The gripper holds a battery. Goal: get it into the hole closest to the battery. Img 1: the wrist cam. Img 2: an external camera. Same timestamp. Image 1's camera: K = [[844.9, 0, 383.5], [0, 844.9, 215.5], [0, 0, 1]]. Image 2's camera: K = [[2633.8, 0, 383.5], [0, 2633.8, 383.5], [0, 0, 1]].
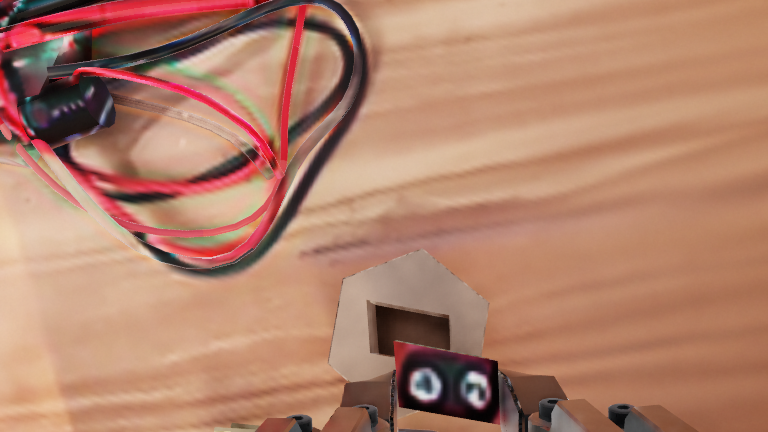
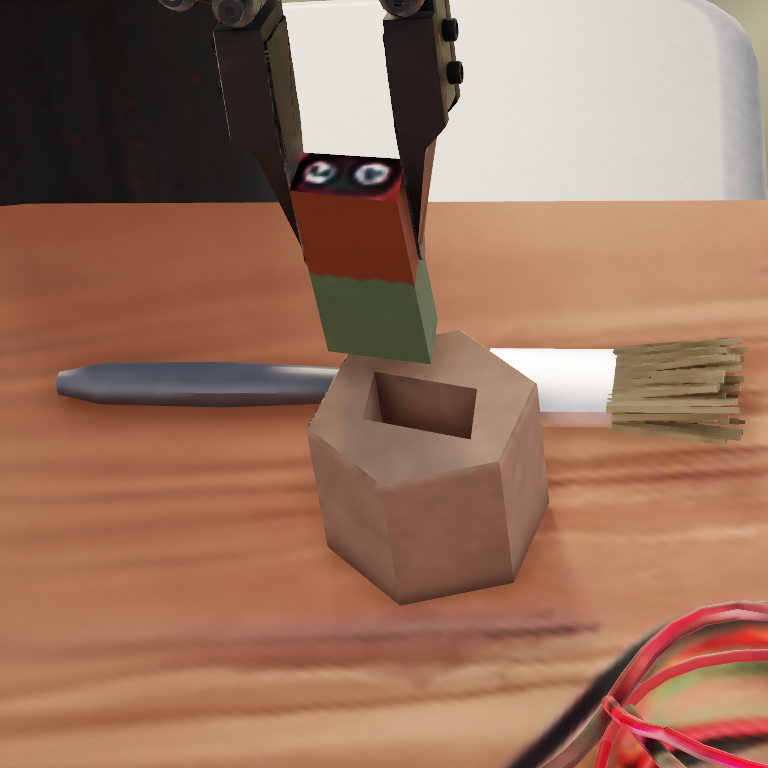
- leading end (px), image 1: (439, 374)
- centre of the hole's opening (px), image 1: (408, 333)
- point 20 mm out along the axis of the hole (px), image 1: (403, 331)
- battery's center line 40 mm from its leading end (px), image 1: (445, 381)
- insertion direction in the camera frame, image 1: [0.09, 0.16, 0.98]
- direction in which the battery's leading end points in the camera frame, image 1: [0.03, 0.14, 0.99]
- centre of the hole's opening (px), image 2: (421, 404)
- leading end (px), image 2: (384, 336)
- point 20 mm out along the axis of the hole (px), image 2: (412, 341)
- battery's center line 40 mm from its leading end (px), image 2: (354, 202)
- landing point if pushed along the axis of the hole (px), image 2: (389, 366)
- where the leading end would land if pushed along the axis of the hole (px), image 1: (440, 373)

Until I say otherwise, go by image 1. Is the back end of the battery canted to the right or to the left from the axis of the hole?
right

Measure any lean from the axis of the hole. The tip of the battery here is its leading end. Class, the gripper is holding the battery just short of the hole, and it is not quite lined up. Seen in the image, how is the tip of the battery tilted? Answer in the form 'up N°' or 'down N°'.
up 2°

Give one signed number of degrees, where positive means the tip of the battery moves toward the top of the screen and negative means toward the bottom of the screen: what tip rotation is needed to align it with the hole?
-2

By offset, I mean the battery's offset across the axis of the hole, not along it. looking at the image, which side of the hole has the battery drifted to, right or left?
right

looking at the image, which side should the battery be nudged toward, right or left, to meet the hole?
left

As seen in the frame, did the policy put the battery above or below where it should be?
Below

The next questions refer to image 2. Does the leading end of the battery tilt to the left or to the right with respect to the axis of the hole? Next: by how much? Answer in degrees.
right, 3°

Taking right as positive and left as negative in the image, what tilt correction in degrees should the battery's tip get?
-3°

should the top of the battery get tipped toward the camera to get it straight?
yes
